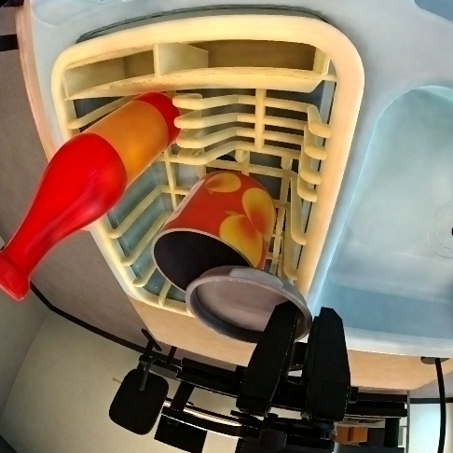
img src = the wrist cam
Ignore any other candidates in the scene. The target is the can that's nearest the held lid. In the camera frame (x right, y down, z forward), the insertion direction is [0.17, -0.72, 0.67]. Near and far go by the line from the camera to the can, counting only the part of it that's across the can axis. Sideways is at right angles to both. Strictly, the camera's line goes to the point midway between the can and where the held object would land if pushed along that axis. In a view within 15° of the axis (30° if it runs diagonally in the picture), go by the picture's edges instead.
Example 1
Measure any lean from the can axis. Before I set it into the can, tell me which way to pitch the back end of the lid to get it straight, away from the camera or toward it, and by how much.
Away from the camera by 2°

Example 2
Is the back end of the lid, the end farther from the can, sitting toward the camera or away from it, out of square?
Toward the camera

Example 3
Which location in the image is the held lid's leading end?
(250, 303)

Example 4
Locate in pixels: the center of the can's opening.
(202, 272)

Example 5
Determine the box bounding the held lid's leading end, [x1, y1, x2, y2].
[196, 265, 307, 331]

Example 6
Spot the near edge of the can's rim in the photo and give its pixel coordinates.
(210, 236)

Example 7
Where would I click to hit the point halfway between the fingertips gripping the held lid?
(305, 316)

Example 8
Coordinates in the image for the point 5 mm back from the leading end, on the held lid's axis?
(248, 311)

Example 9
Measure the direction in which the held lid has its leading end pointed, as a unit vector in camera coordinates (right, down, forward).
[0.16, -0.71, 0.69]

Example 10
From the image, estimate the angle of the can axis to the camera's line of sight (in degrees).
57

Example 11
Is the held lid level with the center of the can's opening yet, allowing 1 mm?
No

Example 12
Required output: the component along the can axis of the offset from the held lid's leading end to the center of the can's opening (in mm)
10

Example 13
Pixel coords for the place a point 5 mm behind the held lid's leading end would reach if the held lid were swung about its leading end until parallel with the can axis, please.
(247, 312)

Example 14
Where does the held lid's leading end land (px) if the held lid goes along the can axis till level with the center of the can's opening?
(254, 288)
